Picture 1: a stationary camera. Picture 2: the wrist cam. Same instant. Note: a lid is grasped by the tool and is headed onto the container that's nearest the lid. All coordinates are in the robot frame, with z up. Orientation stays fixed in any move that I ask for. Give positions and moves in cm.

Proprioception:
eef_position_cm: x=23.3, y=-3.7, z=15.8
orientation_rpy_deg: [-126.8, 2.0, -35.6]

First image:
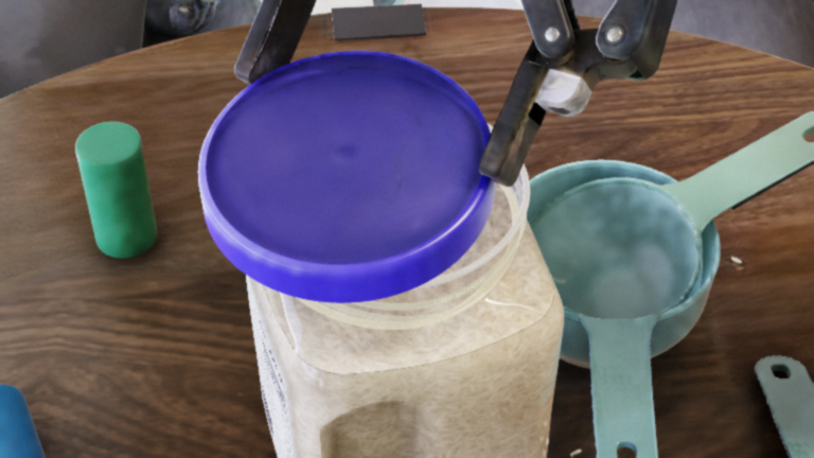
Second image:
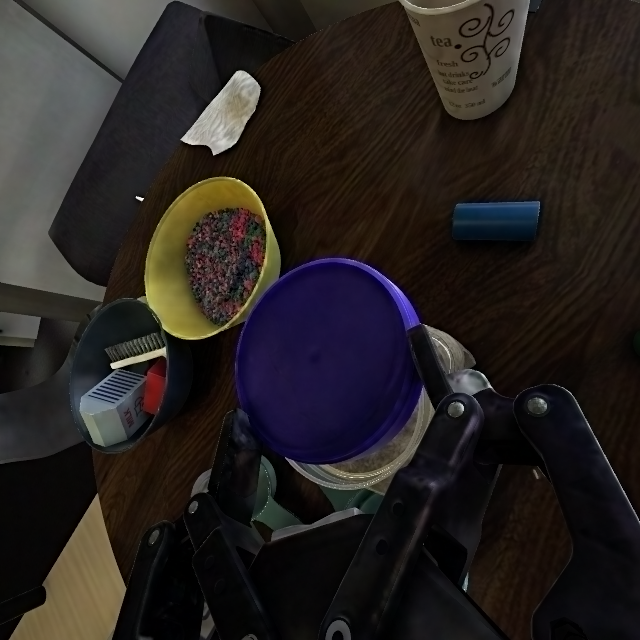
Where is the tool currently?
x=23.3, y=-3.7, z=15.8
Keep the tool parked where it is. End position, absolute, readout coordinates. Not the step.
x=23.3, y=-3.7, z=15.8
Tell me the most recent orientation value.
[-126.8, 2.0, -35.6]
